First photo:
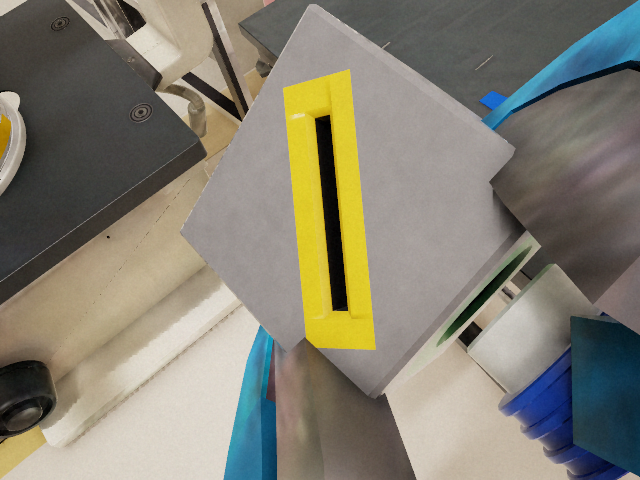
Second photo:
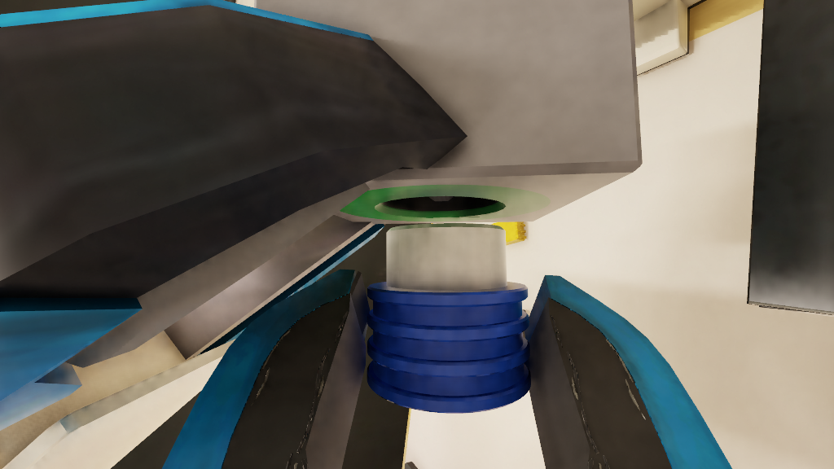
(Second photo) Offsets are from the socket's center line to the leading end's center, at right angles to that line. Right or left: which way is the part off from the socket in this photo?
It's off to the right.
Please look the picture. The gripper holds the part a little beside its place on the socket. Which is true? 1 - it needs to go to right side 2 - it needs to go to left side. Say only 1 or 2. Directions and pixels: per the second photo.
2
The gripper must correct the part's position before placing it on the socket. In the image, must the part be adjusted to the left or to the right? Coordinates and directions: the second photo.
To the left
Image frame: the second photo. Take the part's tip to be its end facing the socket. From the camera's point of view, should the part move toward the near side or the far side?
Toward the far side.
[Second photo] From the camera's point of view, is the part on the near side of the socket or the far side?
The near side.
